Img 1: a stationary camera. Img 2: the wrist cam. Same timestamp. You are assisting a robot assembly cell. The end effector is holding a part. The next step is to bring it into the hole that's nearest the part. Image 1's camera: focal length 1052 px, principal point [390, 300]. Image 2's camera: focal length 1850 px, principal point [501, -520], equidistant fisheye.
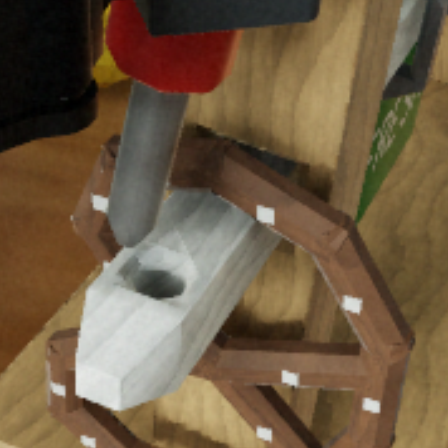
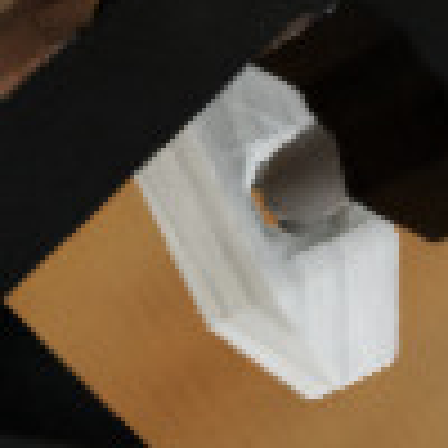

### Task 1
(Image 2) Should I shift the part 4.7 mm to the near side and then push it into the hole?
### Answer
Not yet. That move goes the wrong way. Swing the part's rear end 2.8° toward the bottom of the picture and 7.6° to the near side, pivoting on its leading end. Shift the part 4.7 mm to the far side. Then guide it straight in.
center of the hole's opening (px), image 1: [160, 273]
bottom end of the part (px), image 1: [126, 242]
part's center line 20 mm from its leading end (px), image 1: [156, 113]
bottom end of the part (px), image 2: [274, 202]
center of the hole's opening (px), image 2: [299, 188]
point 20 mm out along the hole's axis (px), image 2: [422, 114]
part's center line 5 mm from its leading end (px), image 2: [308, 179]
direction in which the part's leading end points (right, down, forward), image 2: [-0.58, 0.62, 0.53]
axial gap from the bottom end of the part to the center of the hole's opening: 3.5 mm
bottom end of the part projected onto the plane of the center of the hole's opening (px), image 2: [255, 213]
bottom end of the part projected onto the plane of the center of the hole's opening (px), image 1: [126, 263]
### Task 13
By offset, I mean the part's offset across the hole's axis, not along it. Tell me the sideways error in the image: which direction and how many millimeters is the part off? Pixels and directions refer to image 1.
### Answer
Left, 4.4 mm
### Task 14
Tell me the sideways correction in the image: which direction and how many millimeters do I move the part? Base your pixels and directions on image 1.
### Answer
Right, 4.4 mm
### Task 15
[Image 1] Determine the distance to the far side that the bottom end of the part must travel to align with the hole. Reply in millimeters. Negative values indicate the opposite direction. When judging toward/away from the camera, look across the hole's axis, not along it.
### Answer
-1.6
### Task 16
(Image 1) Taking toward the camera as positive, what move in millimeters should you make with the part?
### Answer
1.6 mm
